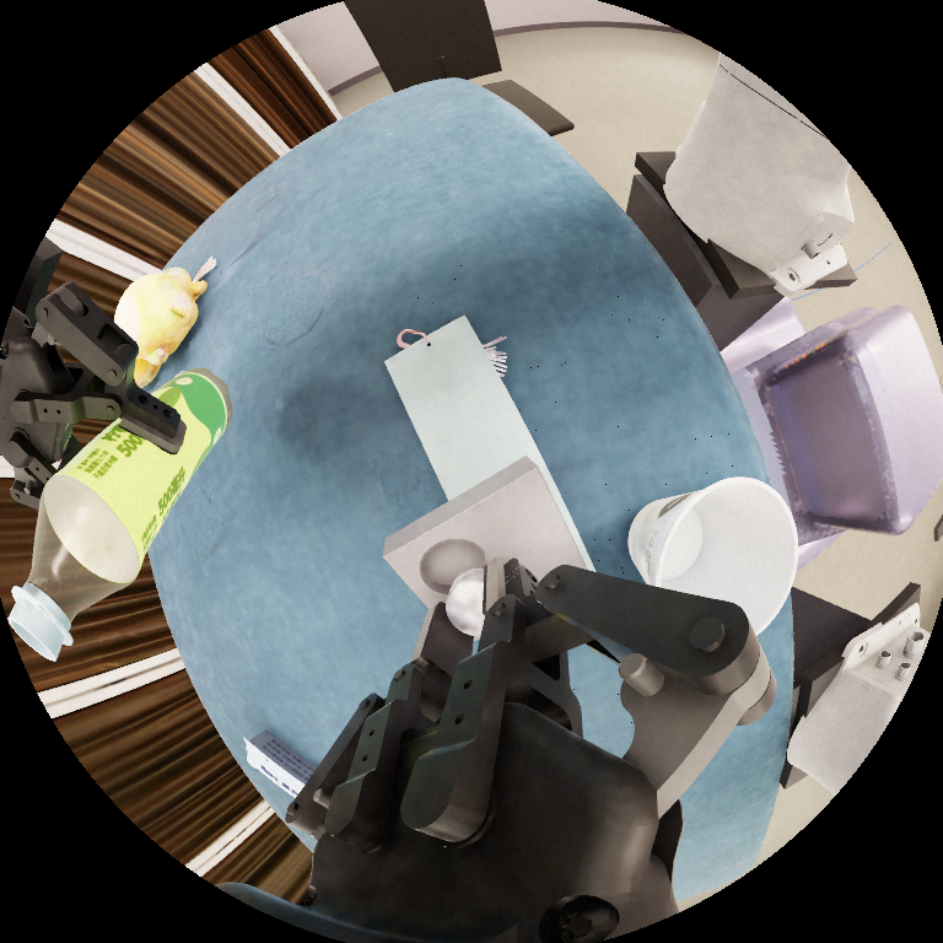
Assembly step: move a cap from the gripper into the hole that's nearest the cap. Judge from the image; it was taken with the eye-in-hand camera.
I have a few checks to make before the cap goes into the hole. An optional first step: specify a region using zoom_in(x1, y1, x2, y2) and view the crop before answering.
zoom_in(360, 460, 570, 670)
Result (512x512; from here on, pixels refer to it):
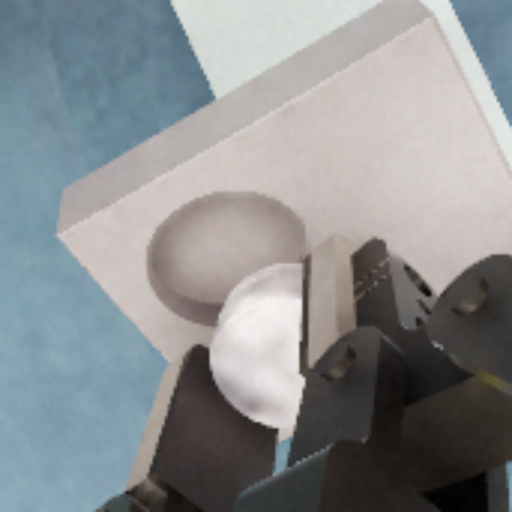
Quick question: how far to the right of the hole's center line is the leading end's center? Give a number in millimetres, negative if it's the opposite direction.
8.7
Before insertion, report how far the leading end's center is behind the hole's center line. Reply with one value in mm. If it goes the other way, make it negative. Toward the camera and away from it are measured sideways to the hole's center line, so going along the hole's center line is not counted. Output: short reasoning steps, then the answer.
Leading end at (297, 333), hole at (230, 262)
Gap along the axis ≈ 10.1 mm
Pushed straight in, it lands at (287, 299)
Its miss has a component of 48.6 px away from the viewer
Scale that way ≈ 4.26 px/mm
Offset = 48.6 / 4.26 = 11.4 mm
=> 11.4
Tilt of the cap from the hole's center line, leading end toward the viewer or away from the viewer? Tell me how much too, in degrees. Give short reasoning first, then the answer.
Leading end at (297, 333)
10 mm back along its center line: (290, 360)
If it were straight, that would be at (307, 370)
The difference has a component of 11.4 px toward the viewer
At about 4.2 px/mm, that's 11.4 / 4.2 = 2.7 mm
Its back end leans asin(2.7 / 10) = 16° that way, so its leading end points away from the viewer
=> away, 16°
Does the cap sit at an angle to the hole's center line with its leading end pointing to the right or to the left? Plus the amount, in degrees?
right, 14°
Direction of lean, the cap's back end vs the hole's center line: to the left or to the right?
left
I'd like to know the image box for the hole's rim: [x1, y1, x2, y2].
[146, 191, 313, 326]
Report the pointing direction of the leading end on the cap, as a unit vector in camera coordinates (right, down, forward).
[0.14, -0.11, 0.98]
